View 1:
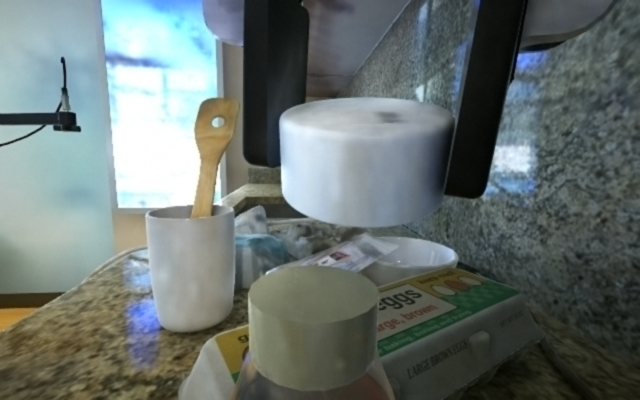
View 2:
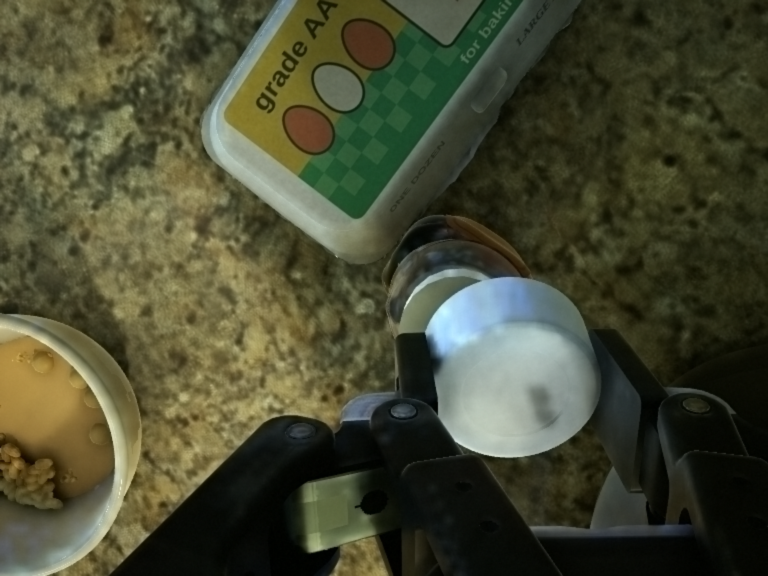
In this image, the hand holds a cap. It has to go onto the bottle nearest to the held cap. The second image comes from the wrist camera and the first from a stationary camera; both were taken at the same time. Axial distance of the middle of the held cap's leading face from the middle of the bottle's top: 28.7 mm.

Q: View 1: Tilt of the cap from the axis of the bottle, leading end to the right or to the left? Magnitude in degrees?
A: Right, 1°
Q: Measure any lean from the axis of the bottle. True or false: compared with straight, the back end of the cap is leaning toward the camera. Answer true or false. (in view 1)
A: true
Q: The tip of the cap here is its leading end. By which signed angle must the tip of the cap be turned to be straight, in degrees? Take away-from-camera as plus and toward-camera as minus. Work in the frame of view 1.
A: -20°
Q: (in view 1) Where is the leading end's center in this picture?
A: (361, 185)
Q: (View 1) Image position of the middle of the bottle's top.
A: (313, 288)
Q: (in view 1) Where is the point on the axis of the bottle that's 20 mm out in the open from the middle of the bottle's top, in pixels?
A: (314, 216)
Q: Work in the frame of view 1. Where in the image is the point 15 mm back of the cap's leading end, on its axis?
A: (363, 127)
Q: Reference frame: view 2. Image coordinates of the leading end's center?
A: (503, 348)
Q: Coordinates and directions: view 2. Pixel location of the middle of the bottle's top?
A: (457, 335)
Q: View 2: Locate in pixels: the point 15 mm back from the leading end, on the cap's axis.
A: (512, 384)
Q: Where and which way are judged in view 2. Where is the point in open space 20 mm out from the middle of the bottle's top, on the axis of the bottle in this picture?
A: (457, 352)
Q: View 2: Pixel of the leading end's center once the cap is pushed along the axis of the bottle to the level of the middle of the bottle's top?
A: (497, 323)
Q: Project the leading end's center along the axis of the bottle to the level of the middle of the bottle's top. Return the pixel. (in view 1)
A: (357, 289)
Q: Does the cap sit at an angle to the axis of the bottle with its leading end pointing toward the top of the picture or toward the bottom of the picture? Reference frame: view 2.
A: Up
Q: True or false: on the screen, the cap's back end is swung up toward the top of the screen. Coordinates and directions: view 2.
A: False
